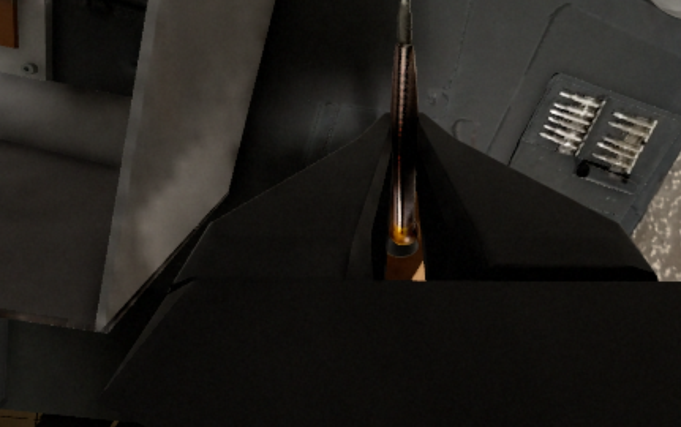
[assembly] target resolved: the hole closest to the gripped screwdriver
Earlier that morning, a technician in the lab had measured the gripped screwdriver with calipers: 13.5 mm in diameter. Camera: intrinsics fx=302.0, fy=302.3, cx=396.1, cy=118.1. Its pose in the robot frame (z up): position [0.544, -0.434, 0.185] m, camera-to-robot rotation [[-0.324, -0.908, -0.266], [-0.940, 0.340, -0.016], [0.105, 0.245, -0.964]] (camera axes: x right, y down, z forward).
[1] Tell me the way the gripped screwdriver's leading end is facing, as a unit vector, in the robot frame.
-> [-0.91, 0.26, -0.33]
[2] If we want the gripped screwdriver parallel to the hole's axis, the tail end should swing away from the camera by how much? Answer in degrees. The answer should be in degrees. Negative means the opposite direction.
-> 19
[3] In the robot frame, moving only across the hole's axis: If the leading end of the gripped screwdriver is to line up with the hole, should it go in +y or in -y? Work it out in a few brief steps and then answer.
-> Move right ≈ -1.6 mm, along [-0.31, -0.94, 0.12]
Move away from the camera ≈ -1.7 mm, along [-0.04, -0.11, -0.99]
y: -1.6 × -0.94 + -1.7 × -0.11 = 1.7 mm
Final answer: +y
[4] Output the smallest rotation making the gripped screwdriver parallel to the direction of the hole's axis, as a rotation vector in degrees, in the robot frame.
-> [6, 18, -2]
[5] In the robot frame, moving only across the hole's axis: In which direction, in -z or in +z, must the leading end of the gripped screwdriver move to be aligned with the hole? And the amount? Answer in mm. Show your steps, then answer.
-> Move right ≈ -1.6 mm, along [-0.31, -0.94, 0.12]
Move away from the camera ≈ -1.7 mm, along [-0.04, -0.11, -0.99]
z: -1.6 × 0.12 + -1.7 × -0.99 = 1.5 mm
Final answer: +z, 1.5 mm
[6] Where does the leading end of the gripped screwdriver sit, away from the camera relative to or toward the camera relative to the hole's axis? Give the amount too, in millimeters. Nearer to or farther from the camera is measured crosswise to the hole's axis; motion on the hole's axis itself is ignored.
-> Away, 1.7 mm
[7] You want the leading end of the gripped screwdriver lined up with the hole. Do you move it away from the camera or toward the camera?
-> Toward
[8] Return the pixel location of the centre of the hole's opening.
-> [400, 245]
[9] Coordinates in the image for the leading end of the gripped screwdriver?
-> [404, 233]
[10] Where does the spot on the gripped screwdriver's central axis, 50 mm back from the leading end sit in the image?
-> [404, 146]
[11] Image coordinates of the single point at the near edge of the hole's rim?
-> [400, 256]
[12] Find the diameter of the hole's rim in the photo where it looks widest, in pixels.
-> 32 px
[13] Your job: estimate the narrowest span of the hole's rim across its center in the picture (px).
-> 21 px
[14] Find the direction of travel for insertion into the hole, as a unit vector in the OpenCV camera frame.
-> [0.02, 0.97, 0.25]
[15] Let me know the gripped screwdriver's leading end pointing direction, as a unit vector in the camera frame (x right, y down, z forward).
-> [0.01, 0.83, 0.55]
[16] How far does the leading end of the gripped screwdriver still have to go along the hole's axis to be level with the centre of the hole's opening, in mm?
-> 4.8 mm
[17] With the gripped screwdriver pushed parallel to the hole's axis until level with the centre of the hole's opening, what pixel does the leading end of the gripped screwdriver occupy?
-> [404, 242]
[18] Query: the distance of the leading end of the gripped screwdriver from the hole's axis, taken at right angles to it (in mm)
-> 2.3 mm
